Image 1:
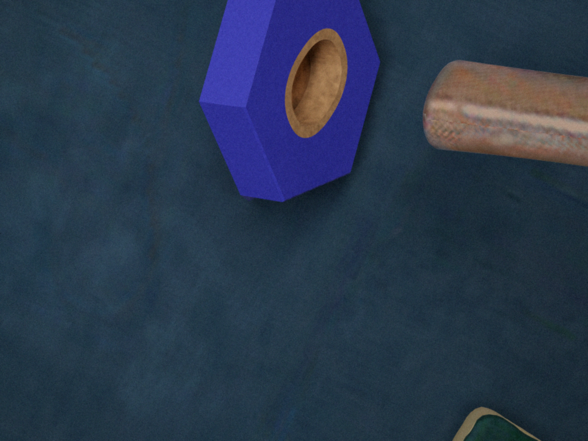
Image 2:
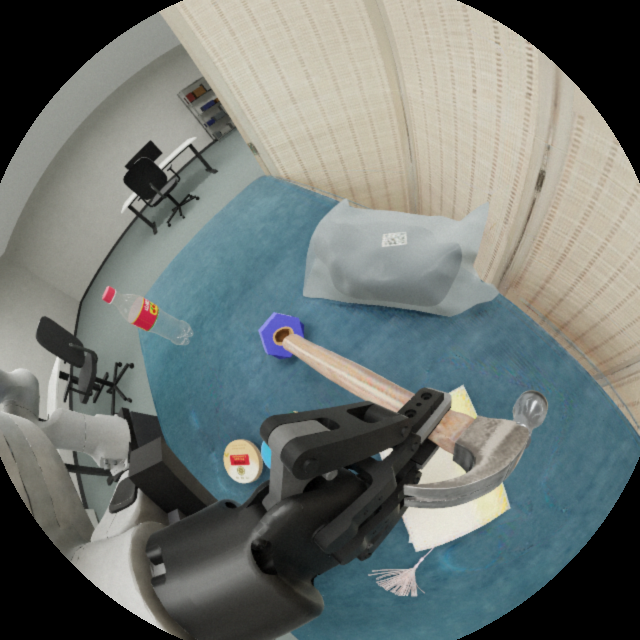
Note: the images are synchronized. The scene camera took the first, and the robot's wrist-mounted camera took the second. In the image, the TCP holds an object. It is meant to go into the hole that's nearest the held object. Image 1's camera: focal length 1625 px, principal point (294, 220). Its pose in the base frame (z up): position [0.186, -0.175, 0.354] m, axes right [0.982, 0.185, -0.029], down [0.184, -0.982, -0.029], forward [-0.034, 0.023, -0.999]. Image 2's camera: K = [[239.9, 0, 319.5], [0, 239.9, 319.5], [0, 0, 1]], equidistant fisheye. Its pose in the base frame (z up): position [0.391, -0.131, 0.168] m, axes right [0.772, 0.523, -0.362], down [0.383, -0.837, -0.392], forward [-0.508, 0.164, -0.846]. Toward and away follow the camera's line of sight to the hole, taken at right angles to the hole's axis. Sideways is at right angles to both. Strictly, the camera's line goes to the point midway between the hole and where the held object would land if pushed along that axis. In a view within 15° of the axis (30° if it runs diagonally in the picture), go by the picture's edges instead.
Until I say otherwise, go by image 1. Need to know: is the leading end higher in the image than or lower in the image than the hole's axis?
lower
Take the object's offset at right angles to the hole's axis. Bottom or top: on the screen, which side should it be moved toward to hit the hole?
top
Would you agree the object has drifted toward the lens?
Yes
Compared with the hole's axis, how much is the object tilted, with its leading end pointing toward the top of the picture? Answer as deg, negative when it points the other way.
1
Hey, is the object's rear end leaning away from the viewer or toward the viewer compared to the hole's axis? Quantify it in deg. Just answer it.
0°
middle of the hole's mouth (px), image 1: (317, 83)
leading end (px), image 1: (443, 103)
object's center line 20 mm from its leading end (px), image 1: (506, 112)
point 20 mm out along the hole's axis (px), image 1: (373, 89)
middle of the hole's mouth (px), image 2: (283, 336)
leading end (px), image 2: (291, 341)
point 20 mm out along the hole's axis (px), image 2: (288, 338)
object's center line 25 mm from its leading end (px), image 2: (298, 346)
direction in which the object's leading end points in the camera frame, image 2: [-0.47, -0.14, 0.87]
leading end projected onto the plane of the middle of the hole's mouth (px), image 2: (279, 335)
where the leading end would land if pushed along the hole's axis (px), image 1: (305, 87)
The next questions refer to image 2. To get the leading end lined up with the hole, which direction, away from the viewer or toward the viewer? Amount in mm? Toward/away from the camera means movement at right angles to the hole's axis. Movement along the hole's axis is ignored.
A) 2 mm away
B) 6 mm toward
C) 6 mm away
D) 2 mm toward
C
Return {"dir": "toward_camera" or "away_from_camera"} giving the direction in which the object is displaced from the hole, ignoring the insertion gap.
{"dir": "toward_camera"}
